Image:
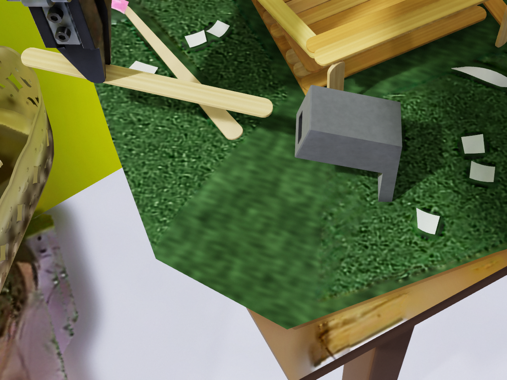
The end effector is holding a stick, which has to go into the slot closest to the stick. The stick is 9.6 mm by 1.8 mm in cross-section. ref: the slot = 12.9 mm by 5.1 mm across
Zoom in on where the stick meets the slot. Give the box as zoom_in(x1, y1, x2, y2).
zoom_in(180, 40, 350, 210)
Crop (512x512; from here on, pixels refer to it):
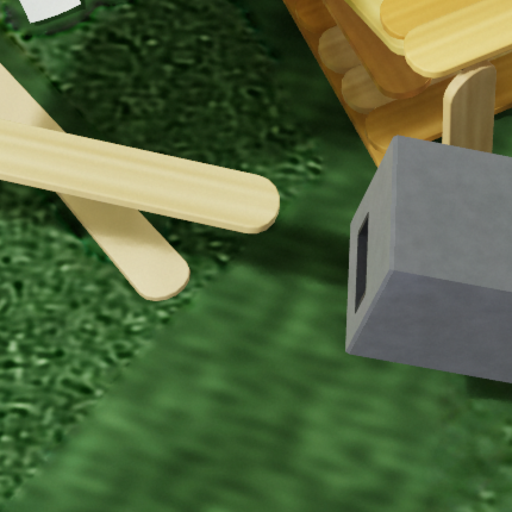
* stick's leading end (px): (279, 210)
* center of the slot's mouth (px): (361, 262)
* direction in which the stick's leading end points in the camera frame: [0.98, 0.21, 0.00]
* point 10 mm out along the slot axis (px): (294, 250)
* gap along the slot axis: 13.2 mm
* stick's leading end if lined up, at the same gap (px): (272, 245)
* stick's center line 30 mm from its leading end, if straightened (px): (72, 171)
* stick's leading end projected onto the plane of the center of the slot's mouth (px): (368, 226)

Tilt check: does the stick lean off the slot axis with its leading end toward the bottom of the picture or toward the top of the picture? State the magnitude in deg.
down, 2°

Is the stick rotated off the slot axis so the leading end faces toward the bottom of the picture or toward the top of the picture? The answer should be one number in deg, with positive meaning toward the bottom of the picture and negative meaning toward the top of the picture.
2

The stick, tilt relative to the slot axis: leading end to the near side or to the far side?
near side

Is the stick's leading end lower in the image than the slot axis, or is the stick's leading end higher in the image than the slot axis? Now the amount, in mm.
higher, 5.2 mm

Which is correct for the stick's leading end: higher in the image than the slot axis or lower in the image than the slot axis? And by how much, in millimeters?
higher, 5.2 mm
